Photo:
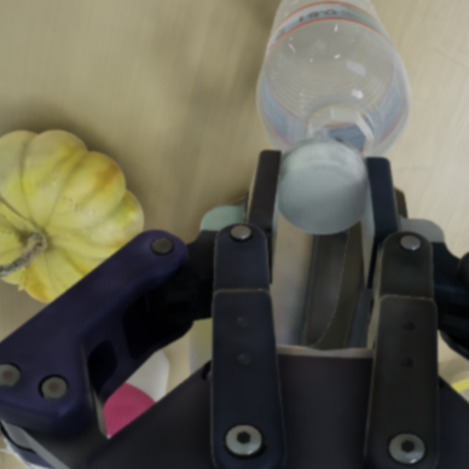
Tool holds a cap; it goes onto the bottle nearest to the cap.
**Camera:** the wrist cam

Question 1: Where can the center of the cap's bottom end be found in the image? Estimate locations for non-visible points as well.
(322, 176)
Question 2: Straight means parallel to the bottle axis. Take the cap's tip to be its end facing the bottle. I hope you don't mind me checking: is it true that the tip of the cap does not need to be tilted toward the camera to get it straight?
Yes
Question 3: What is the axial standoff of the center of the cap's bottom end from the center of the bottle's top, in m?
0.0198 m
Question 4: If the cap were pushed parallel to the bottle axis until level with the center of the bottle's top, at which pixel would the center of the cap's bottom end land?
(321, 148)
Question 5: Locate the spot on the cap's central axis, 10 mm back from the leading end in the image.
(322, 195)
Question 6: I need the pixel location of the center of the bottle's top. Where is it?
(339, 147)
